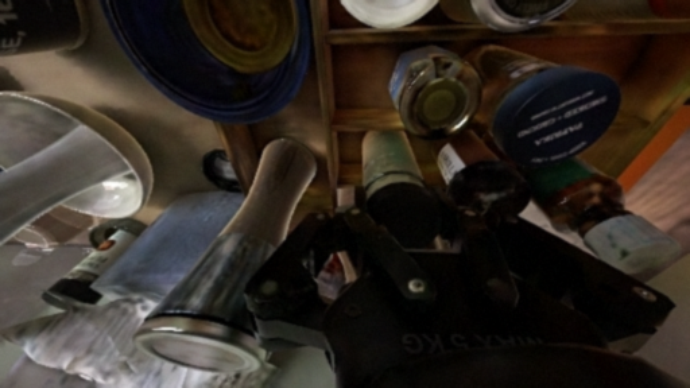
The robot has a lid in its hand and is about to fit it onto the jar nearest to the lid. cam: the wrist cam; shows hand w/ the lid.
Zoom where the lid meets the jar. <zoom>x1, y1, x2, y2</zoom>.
<zoom>320, 140, 460, 280</zoom>
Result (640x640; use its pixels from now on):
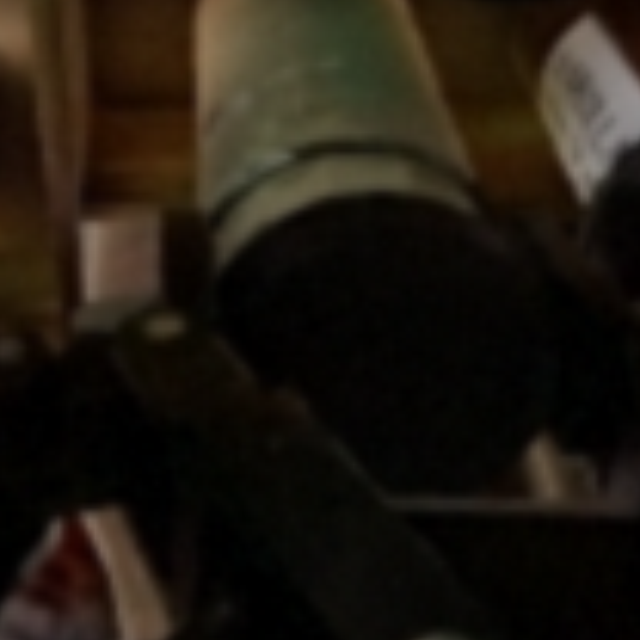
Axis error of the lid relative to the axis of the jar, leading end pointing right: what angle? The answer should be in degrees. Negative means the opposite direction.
-5
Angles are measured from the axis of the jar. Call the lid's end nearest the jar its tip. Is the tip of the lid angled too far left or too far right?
Too far left
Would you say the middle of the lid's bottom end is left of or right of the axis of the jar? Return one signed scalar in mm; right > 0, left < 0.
1
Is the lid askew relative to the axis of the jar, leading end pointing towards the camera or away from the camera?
away
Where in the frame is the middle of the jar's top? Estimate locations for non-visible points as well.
[352, 305]
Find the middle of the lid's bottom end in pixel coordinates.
[363, 343]
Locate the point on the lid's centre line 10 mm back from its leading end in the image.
[377, 382]
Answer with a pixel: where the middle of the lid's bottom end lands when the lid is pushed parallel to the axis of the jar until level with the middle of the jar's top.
[356, 307]
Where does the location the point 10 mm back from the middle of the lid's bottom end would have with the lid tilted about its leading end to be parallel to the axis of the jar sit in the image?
[373, 393]
